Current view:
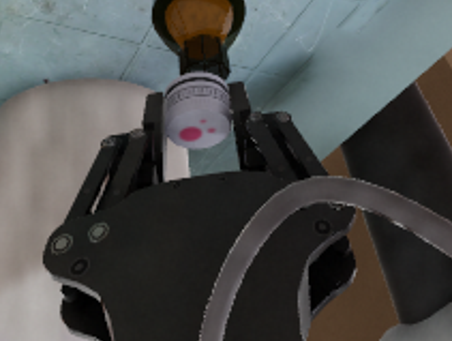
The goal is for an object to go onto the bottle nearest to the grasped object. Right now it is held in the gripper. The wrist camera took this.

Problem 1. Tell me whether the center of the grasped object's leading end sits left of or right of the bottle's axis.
left
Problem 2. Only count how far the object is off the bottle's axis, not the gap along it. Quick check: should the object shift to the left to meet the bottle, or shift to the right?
It should shift to the right.
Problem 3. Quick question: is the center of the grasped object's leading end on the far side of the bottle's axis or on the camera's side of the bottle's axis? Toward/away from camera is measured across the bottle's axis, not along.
far side
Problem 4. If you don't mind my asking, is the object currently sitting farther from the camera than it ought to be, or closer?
farther
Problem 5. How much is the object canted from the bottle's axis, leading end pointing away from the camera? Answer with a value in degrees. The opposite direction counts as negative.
6
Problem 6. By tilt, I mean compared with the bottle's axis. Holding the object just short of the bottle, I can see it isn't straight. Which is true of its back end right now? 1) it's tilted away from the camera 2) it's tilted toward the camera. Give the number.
2
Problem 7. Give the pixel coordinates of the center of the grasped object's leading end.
[196, 94]
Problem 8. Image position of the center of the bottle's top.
[205, 75]
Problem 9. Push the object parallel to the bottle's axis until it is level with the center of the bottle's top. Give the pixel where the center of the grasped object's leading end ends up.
[195, 80]
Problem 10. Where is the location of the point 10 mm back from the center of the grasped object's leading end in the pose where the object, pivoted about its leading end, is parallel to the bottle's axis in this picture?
[198, 114]
